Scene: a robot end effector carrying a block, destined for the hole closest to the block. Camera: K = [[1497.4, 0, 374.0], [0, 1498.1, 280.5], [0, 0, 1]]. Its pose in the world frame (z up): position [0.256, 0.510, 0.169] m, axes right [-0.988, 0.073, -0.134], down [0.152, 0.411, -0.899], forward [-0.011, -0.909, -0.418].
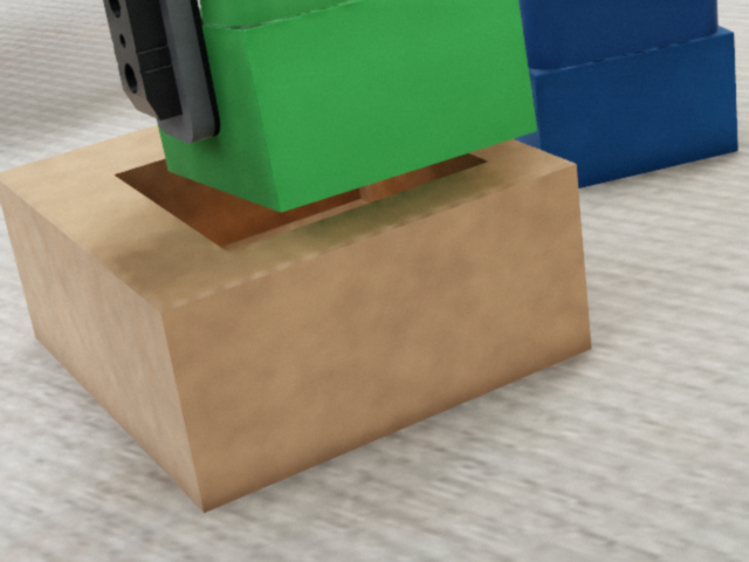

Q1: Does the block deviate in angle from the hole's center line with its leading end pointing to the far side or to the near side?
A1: Near side

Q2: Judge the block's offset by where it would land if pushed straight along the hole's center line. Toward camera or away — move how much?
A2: 16 mm away from the camera.

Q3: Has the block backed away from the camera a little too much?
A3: No

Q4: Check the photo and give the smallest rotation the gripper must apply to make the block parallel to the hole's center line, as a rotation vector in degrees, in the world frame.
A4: [-7, -2, 0]

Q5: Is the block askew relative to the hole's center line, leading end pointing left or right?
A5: Right

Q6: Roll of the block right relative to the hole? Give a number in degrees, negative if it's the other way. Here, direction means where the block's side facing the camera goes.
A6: -0.5

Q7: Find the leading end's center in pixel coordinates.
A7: (345, 151)

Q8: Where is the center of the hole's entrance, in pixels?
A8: (294, 168)

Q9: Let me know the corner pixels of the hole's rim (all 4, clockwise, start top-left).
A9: (113, 174), (346, 101), (488, 161), (227, 252)

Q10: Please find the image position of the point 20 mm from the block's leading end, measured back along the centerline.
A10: (328, 64)

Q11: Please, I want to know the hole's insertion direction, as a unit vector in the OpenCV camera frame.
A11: [0.13, 0.90, 0.42]

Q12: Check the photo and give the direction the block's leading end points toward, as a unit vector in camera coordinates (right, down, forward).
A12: [0.18, 0.93, 0.31]

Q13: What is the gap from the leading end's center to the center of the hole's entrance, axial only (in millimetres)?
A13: 8

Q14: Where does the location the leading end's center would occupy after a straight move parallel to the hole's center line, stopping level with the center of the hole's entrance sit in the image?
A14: (350, 184)

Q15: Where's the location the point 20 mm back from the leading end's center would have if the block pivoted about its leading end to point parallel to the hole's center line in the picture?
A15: (332, 66)
